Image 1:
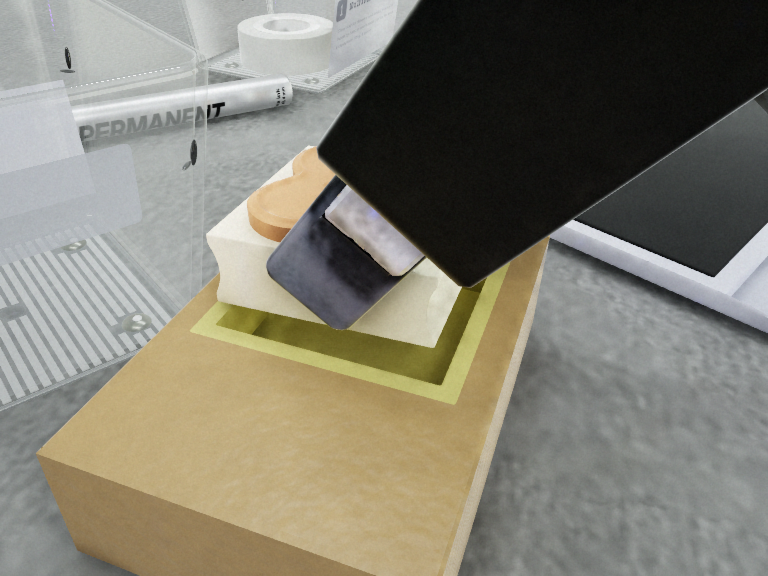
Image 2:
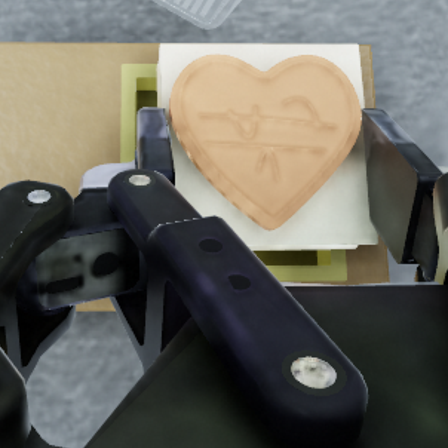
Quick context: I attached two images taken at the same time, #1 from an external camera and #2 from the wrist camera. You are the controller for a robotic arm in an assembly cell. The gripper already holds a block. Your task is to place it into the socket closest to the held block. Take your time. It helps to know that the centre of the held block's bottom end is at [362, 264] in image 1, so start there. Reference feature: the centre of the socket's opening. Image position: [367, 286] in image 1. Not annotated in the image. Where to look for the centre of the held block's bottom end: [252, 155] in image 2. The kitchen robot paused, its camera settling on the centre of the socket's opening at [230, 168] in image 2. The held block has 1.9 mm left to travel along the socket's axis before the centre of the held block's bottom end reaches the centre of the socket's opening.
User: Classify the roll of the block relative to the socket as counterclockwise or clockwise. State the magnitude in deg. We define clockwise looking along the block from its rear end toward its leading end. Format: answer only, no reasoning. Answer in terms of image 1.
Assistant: 1 degree counterclockwise
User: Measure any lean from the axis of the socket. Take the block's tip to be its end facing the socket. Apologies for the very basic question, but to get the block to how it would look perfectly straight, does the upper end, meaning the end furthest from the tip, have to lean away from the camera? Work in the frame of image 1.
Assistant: No
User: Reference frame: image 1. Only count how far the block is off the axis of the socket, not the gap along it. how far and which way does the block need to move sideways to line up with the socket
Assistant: 1.2 mm right
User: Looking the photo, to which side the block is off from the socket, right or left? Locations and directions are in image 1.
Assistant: Left
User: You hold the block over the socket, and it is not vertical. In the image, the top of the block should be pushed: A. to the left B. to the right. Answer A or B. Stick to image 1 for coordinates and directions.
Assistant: B
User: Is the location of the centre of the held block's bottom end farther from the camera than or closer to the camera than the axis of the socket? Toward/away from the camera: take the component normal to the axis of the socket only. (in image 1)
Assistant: Farther
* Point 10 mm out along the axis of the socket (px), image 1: [368, 251]
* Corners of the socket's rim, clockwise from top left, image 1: [315, 215], [497, 253], [441, 386], [214, 324]
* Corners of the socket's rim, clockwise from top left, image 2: [135, 77], [320, 78], [331, 265], [135, 265]
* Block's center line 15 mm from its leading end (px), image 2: [263, 142]
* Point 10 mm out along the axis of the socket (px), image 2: [236, 163]
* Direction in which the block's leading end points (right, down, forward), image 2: [-0.04, 0.26, 0.97]
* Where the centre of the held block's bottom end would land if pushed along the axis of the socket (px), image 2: [251, 156]
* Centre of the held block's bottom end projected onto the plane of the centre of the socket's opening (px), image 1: [362, 270]
